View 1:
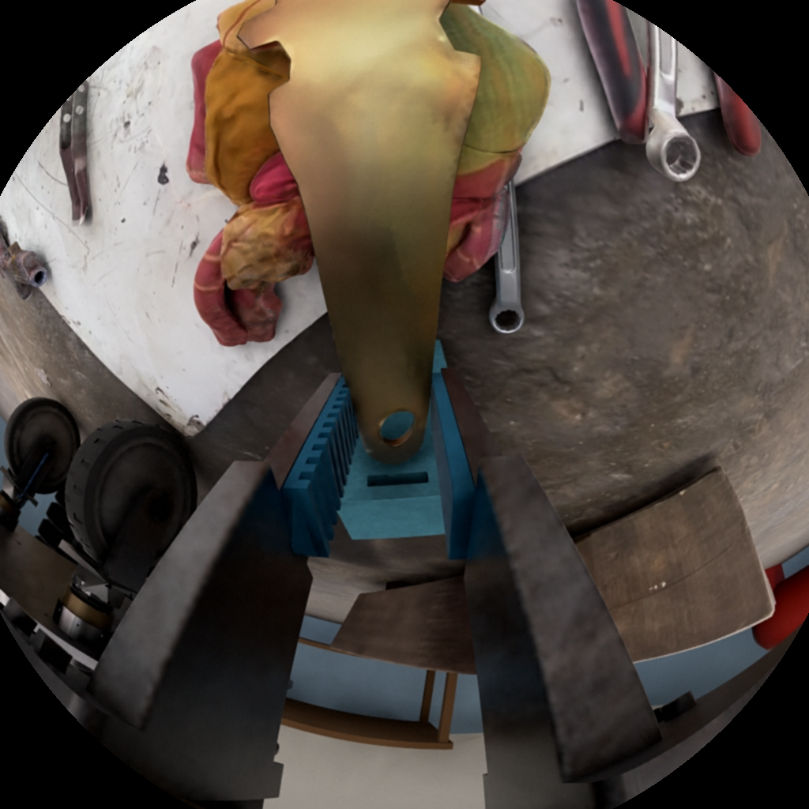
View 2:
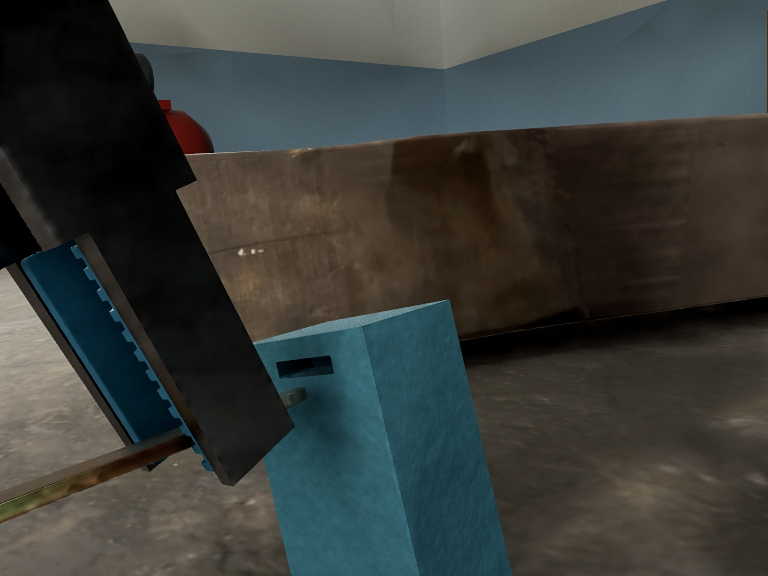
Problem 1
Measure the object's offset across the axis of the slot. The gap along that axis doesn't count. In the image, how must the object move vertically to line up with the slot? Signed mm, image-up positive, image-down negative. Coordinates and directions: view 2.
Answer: +5.3 mm

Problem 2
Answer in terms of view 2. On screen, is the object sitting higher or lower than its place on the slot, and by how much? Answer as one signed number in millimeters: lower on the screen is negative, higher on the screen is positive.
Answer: -5.3 mm

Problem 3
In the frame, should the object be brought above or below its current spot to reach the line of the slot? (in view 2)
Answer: Above

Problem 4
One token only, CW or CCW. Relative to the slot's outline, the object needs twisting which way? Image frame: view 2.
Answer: CW
